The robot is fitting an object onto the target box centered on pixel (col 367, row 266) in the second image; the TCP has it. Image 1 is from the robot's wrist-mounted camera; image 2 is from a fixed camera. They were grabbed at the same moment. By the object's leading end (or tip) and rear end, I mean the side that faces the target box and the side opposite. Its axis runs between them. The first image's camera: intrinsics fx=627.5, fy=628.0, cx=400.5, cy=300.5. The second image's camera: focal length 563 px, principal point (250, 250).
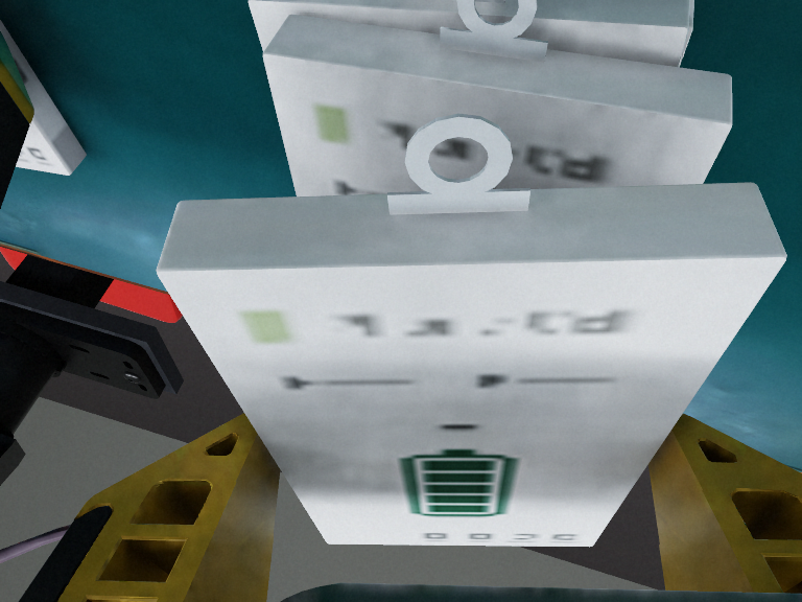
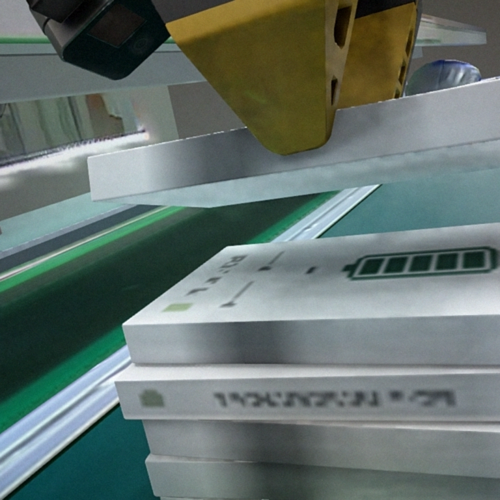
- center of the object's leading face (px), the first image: (457, 406)
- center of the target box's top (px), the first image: (461, 310)
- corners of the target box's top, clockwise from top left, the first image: (257, 50), (737, 123), (570, 449), (342, 392)
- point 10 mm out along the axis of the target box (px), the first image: (452, 344)
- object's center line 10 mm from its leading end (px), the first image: (458, 449)
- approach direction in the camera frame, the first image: [0.28, -0.80, 0.54]
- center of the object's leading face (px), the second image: (346, 178)
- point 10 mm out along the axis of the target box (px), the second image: (362, 235)
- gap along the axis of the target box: 27.0 mm
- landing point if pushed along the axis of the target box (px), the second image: (359, 262)
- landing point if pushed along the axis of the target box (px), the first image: (482, 307)
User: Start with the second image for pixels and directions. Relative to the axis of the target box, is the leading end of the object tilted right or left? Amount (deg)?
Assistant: left, 2.4°
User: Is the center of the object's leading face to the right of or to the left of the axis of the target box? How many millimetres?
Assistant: left, 2.2 mm
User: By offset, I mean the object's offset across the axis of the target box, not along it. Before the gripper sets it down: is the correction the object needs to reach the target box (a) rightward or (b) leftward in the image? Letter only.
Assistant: a
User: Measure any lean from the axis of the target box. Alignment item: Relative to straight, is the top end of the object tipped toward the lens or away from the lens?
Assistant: The top end is tipped 14.4° away from the lens.
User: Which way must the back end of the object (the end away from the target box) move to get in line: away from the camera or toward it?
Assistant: Toward it
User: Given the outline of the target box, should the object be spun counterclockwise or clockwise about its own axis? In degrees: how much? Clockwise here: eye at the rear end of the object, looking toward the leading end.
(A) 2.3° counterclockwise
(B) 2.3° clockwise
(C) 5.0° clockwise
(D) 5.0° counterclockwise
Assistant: B
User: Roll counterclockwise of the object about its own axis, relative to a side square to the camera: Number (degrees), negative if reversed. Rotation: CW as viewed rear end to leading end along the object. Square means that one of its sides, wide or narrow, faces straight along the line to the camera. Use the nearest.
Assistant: -11.1
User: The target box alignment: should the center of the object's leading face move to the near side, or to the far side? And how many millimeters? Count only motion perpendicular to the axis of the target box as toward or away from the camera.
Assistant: near side, 5.7 mm
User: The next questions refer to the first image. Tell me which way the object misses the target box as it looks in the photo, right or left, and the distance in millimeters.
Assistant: Right, 4.7 millimeters
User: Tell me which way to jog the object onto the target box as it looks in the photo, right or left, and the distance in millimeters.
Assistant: Left, 4.7 millimeters
